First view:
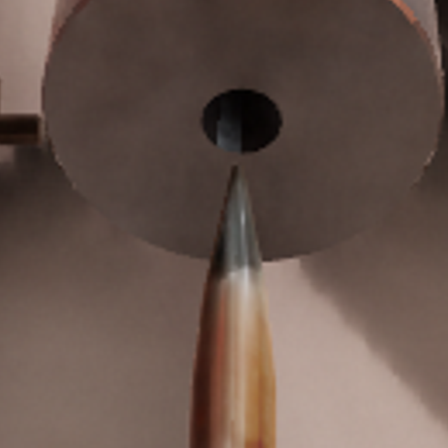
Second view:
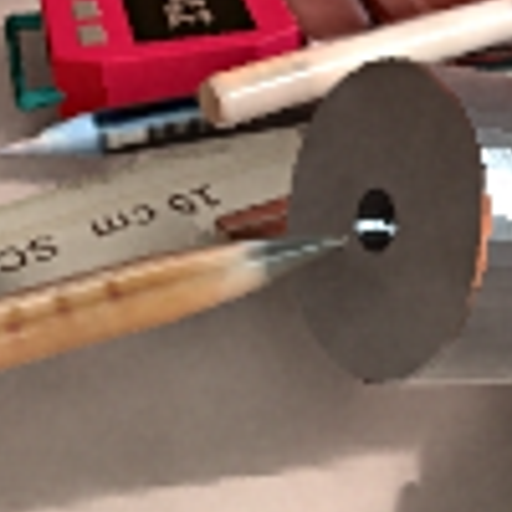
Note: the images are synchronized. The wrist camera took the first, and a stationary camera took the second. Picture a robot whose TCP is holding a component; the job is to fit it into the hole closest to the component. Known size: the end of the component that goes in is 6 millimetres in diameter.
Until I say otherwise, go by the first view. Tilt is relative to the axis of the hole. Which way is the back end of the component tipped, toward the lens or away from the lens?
Away from the lens

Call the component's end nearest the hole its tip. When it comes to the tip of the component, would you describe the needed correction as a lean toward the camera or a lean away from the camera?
Away

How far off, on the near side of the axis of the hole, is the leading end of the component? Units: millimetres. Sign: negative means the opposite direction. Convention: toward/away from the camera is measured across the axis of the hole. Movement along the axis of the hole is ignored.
-3

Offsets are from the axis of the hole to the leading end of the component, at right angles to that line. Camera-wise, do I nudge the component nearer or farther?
nearer

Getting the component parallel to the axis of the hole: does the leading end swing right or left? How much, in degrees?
Right, 0.5°
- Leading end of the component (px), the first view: (237, 167)
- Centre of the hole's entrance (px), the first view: (241, 121)
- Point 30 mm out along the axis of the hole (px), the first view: (233, 376)
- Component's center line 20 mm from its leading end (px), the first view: (233, 373)
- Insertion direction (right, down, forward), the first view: [0.03, -0.80, 0.60]
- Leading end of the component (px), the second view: (344, 239)
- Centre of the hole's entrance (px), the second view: (375, 220)
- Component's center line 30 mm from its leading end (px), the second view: (86, 308)
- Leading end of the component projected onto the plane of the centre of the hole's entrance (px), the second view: (365, 240)
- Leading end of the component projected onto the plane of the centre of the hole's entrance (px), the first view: (238, 147)

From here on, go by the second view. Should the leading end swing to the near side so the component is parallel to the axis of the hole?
No

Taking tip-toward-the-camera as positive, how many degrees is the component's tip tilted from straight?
10.3 degrees

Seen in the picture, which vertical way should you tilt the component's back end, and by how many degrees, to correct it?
Up, 15.6°

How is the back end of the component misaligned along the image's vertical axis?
Tilted down

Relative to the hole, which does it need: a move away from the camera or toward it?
toward

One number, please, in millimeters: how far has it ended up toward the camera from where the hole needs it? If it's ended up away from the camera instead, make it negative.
-2 mm
